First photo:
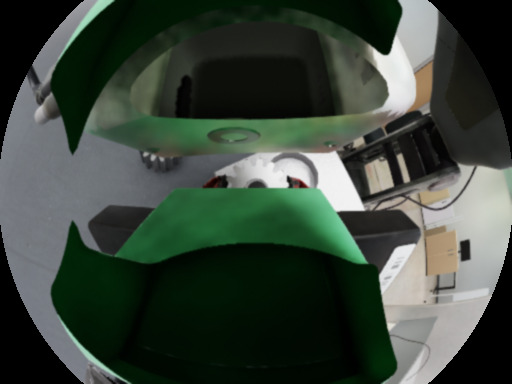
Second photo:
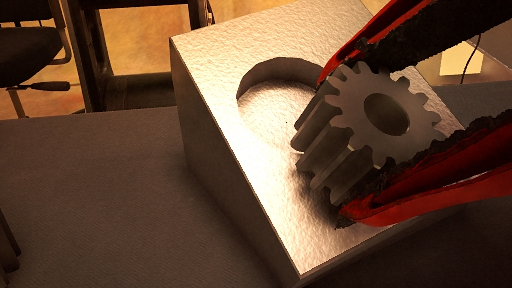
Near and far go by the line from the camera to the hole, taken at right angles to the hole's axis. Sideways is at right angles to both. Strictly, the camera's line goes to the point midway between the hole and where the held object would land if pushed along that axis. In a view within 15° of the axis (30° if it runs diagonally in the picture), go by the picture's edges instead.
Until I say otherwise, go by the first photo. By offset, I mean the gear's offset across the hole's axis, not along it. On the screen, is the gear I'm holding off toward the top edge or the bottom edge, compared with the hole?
bottom
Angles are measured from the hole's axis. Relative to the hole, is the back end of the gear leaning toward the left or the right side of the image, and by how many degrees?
Toward the right side, 3 degrees
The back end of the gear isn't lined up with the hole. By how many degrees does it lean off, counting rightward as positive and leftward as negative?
+3°
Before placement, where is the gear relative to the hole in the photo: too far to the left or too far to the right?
It's too far to the left.
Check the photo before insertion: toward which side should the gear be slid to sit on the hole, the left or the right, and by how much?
The right, 28 mm
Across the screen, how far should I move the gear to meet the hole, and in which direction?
28 mm to the right
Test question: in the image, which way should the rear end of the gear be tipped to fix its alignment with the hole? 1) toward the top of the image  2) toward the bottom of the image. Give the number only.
1
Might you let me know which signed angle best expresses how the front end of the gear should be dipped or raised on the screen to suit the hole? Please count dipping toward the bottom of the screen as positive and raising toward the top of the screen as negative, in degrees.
+11°
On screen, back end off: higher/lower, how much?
Lower, 11°
